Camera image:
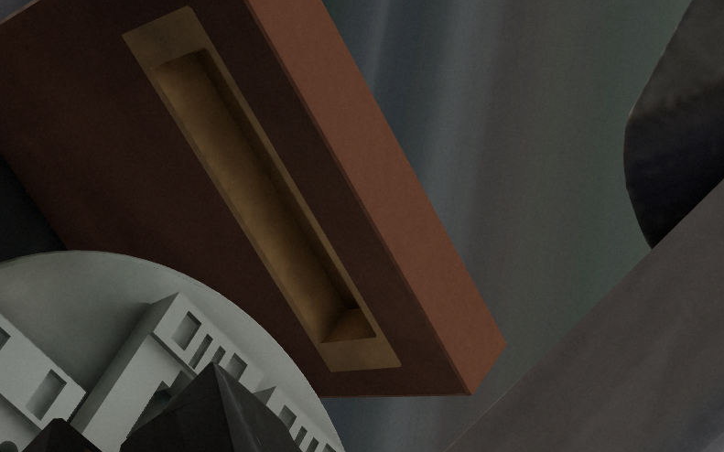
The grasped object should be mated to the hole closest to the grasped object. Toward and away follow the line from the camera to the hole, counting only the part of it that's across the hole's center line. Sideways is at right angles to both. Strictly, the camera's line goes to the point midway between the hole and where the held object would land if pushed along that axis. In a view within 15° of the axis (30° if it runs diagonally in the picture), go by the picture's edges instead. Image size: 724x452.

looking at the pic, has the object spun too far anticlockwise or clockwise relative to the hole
anticlockwise

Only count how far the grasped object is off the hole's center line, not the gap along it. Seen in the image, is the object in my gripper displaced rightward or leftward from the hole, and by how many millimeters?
Rightward, 15 mm

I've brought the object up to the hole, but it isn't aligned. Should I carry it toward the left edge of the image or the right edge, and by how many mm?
The left edge, 15 mm

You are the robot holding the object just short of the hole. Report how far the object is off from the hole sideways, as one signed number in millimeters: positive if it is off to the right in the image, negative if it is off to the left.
+15 mm

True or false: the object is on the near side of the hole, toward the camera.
True

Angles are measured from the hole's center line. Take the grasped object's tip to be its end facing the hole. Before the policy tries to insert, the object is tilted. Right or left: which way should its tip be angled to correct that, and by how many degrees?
Right, 8.8 degrees
